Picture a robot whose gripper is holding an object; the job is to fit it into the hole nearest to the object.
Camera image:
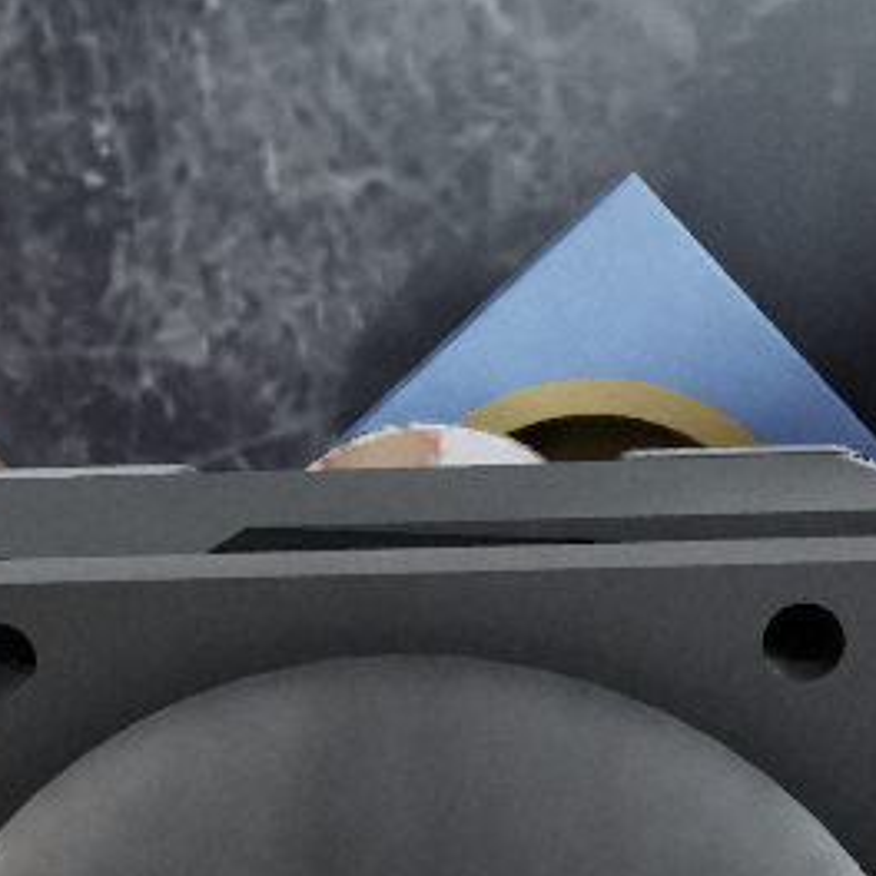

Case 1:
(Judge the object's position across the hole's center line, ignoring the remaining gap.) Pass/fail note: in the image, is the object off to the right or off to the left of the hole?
Off to the left
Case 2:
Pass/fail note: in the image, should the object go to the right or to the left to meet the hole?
To the right
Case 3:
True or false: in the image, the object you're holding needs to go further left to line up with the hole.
False
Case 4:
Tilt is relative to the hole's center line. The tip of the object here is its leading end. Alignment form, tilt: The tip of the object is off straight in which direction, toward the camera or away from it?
The tip is off straight by 5° away from the camera.
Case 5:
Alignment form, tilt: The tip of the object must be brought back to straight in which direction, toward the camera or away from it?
The tip must be brought back 5° toward the camera.
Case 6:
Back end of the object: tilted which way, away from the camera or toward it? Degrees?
Toward the camera, 5°
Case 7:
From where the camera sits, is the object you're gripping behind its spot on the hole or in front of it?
In front
